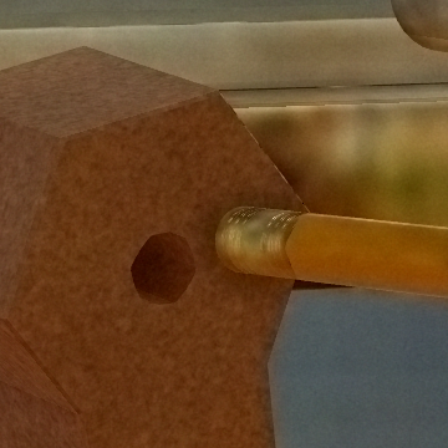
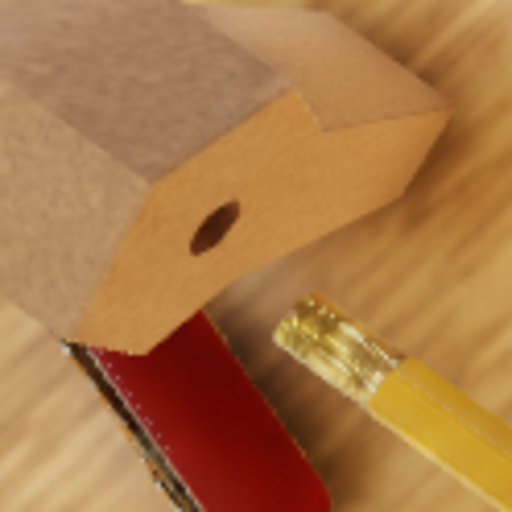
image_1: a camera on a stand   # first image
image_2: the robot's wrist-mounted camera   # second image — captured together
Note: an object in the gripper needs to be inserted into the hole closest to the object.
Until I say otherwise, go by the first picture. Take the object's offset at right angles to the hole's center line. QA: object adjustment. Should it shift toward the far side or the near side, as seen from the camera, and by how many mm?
Far side, 2.8 mm
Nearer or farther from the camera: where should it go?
farther
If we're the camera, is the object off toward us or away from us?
toward us
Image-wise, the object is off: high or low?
High
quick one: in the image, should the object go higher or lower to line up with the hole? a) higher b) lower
b
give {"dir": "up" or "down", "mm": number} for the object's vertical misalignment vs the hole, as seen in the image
{"dir": "up", "mm": 6.3}
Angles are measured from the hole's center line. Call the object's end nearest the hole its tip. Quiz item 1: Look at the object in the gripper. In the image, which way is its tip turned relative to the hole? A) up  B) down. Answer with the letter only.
B
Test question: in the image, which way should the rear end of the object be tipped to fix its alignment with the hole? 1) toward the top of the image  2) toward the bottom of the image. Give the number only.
2
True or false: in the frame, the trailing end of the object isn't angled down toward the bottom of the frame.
True
